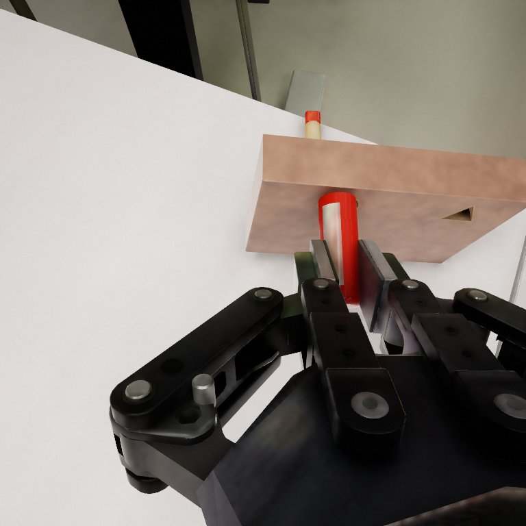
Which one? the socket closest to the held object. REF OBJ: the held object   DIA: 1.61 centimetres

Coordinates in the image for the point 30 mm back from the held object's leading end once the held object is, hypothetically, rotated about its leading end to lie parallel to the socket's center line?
(340, 265)
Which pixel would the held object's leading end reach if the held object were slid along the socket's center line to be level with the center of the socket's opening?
(336, 196)
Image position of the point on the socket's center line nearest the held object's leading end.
(338, 209)
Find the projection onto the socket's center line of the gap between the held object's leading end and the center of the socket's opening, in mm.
1.7 mm
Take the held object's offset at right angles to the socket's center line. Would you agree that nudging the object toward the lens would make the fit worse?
Yes
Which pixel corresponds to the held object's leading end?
(336, 200)
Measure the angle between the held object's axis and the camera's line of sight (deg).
65 degrees
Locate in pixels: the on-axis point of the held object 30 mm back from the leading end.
(340, 266)
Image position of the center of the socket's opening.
(338, 206)
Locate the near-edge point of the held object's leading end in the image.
(336, 191)
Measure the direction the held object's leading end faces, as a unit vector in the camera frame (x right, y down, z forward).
[0.01, -0.96, 0.29]
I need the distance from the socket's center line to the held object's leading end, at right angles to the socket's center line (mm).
8.7 mm
